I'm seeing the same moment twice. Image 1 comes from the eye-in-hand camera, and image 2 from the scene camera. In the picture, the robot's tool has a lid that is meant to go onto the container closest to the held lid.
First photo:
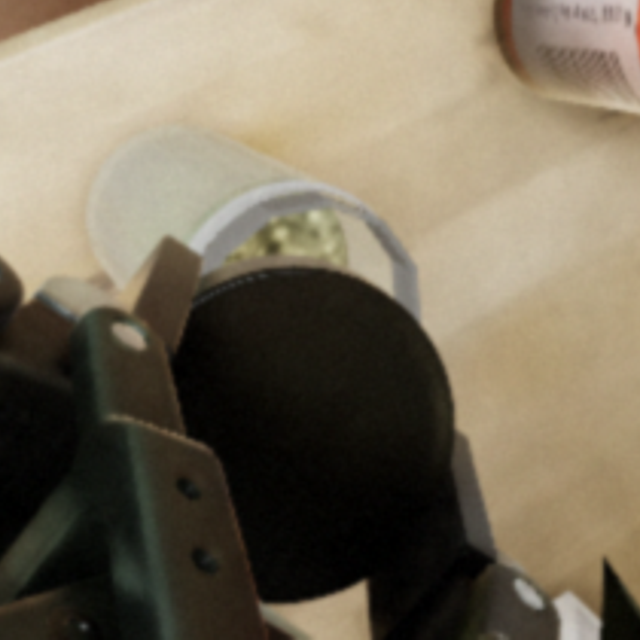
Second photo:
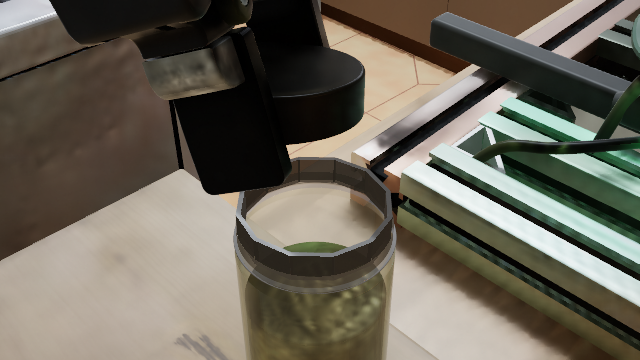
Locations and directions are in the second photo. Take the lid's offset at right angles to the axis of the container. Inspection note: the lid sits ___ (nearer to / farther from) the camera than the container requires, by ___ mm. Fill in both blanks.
Farther from, 11.8 mm
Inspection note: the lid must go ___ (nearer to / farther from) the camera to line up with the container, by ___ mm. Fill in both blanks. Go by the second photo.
Nearer to, 11.8 mm
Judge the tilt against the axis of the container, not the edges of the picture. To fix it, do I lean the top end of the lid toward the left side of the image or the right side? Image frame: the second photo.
Left side
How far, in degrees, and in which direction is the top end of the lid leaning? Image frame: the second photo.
2° to the right
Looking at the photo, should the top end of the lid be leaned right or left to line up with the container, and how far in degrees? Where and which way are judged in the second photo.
Left, 2°
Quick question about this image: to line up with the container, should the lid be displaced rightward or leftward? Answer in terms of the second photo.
It should be displaced rightward.
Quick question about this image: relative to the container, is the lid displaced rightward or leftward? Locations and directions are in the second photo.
It's displaced leftward.
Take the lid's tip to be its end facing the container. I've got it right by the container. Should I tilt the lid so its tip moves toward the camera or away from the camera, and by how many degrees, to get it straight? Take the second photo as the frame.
Tip away from the camera, 12°
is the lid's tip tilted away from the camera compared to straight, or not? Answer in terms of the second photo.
no
